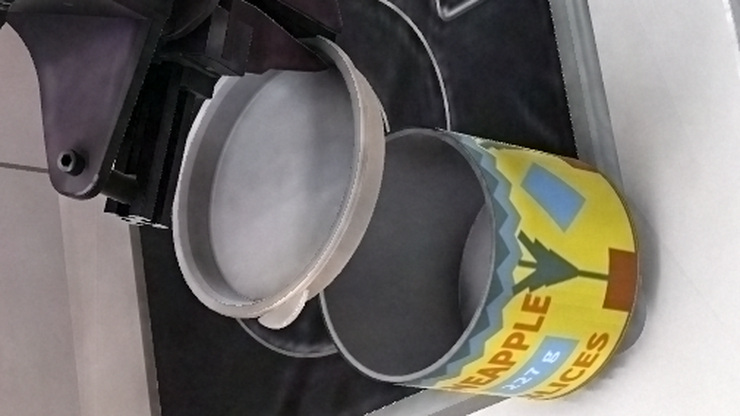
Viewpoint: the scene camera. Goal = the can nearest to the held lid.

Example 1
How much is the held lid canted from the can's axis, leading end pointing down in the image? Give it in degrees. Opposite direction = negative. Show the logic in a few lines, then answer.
Leading end at (296, 183)
10 mm back along its center line: (261, 171)
If it were straight, that would be at (262, 177)
The difference has a component of 5.1 px up in the image
At about 4.57 px/mm, that's 5.1 / 4.57 = 1.1 mm
Its back end leans asin(1.1 / 10) = 6° that way, so its leading end points down in the image
=> 6
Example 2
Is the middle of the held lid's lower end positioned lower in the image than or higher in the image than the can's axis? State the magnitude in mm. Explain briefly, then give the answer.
Leading end at (296, 183), can at (402, 254)
Gap along the axis ≈ 48.5 mm
Pushed straight in, it lands at (451, 212)
Its miss has a component of 49.6 px up in the image
Scale that way ≈ 4.18 px/mm
Offset = 49.6 / 4.18 = 11.9 mm
=> higher, 11.9 mm
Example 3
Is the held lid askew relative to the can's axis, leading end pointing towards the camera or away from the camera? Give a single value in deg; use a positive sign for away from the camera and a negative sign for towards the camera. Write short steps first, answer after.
Leading end at (296, 183)
10 mm back along its center line: (261, 171)
If it were straight, that would be at (262, 177)
The difference has a component of 1.3 px away from the camera
At about 2.89 px/mm, that's 1.3 / 2.89 = 0.4 mm
Its back end leans asin(0.4 / 10) = 2° that way, so its leading end points towards the camera
=> -2
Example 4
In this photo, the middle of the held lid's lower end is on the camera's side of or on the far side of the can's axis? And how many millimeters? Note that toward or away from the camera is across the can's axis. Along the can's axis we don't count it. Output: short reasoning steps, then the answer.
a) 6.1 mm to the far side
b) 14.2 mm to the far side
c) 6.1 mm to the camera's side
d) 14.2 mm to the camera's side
Leading end at (296, 183), can at (402, 254)
Gap along the axis ≈ 48.5 mm
Pushed straight in, it lands at (451, 212)
Its miss has a component of 40.9 px towards the camera
Scale that way ≈ 2.88 px/mm
Offset = 40.9 / 2.88 = 14.2 mm
=> d
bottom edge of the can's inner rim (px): (381, 374)
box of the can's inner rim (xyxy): [321, 134, 489, 374]
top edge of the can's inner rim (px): (423, 133)
